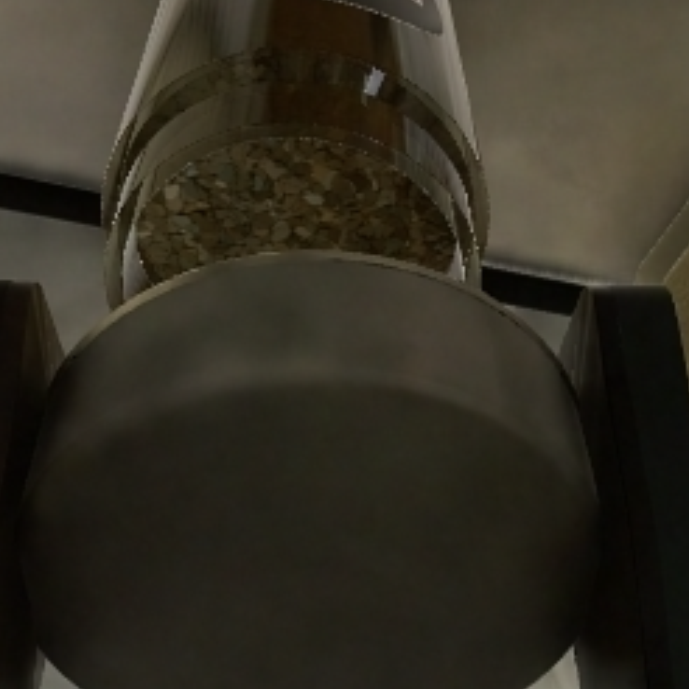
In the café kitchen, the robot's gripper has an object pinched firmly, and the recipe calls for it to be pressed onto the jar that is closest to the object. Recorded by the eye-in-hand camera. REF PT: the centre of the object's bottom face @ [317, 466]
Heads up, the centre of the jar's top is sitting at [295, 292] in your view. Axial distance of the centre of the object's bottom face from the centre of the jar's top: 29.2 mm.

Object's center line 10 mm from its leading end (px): [316, 559]
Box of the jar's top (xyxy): [105, 122, 482, 433]
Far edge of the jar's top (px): [291, 433]
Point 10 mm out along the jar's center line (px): [292, 350]
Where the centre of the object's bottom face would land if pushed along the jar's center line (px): [320, 273]
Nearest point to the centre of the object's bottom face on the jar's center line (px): [286, 487]
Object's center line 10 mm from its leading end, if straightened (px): [315, 555]
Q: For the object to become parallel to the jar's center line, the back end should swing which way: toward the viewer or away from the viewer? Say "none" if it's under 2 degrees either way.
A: Toward
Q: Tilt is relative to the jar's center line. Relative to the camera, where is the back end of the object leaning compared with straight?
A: Away from the camera
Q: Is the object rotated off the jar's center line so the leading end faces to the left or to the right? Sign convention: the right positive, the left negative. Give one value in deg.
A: -0.5
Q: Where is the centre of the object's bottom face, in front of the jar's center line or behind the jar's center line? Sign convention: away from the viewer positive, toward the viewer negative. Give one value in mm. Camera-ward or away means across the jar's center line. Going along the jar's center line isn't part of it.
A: -2.5
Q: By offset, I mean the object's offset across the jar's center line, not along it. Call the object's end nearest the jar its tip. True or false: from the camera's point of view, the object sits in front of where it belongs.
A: True
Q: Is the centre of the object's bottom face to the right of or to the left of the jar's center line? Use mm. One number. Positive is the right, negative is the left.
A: 2.5
